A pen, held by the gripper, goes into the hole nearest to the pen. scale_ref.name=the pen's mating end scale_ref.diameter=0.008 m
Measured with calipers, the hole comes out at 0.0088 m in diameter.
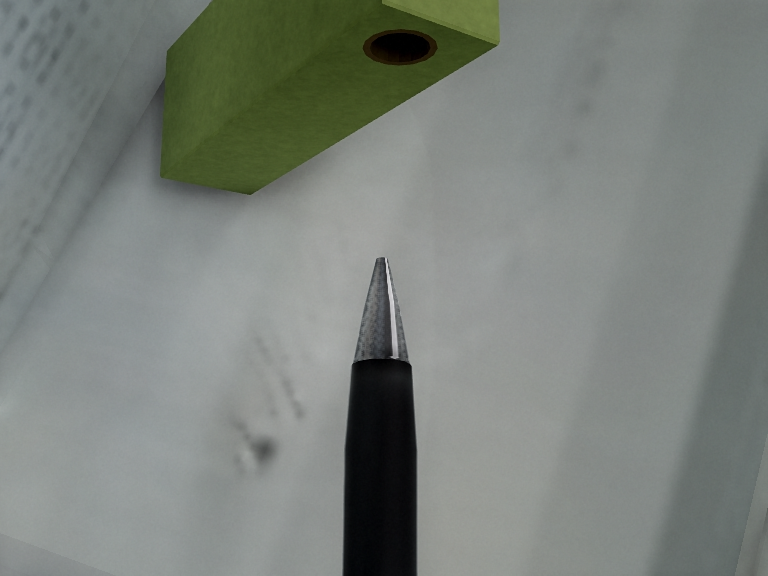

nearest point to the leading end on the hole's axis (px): [401, 264]
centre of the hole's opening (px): [400, 48]

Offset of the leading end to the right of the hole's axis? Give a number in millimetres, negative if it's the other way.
-2.7
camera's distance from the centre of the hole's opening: 13.3 cm
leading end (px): [382, 259]

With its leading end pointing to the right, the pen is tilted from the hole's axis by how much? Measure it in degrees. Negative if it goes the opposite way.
0

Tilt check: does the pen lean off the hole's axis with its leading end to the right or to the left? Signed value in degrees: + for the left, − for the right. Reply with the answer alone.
0

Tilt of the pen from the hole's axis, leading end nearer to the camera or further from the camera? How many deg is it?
further, 7 degrees
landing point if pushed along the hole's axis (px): [381, 39]

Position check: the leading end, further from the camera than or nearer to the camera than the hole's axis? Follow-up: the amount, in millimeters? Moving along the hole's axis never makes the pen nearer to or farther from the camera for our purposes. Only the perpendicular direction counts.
nearer, 2.7 mm

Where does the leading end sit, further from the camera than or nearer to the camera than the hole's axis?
nearer
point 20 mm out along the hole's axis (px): [401, 177]
